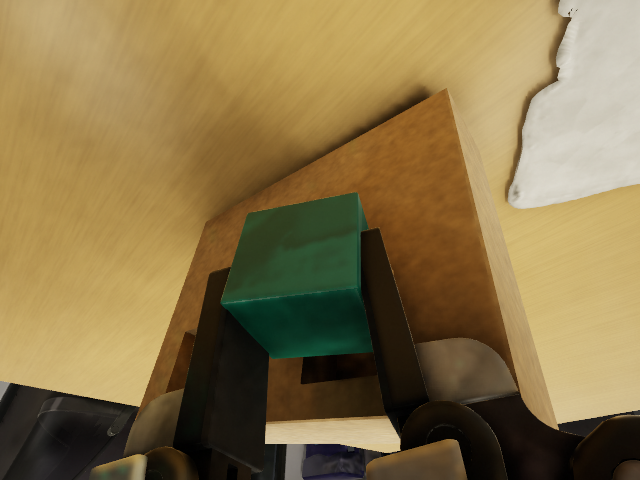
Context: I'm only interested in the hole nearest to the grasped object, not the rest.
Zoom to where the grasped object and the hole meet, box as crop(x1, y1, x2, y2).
crop(200, 180, 450, 430)
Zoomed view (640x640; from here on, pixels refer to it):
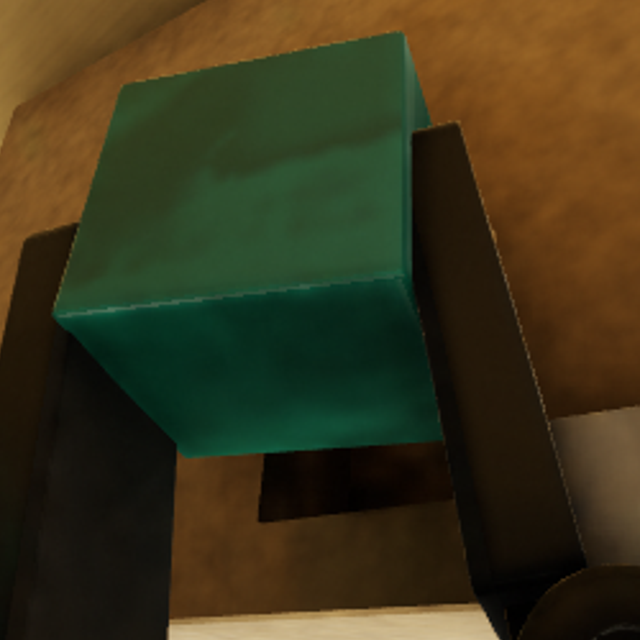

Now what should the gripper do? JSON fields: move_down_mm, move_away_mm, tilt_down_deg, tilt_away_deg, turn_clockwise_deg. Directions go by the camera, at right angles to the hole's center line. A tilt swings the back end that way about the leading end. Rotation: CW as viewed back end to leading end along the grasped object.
{"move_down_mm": 1.4, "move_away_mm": -2.7, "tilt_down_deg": 16, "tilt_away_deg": 13, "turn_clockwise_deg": 3}

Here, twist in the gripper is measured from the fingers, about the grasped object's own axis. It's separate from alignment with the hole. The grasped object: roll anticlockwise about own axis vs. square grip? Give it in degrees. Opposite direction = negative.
-7.9

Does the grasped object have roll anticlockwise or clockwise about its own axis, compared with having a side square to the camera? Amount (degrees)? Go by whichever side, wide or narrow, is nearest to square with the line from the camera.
27.5° clockwise

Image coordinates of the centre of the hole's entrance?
(376, 375)

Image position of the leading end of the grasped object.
(328, 328)

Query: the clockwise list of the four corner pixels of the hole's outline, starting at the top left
(282, 291), (494, 227), (507, 493), (256, 524)

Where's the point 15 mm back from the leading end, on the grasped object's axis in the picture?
(283, 246)

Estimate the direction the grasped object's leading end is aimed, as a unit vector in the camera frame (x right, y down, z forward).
[0.30, 0.66, 0.69]

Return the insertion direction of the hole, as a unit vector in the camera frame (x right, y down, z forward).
[0.61, 0.51, 0.60]

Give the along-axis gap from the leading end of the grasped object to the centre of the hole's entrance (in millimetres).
7.2

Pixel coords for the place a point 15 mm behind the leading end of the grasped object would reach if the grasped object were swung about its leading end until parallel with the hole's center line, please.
(235, 267)

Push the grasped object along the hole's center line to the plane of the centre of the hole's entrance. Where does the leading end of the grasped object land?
(367, 353)

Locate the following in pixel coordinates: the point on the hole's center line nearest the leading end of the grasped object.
(336, 350)
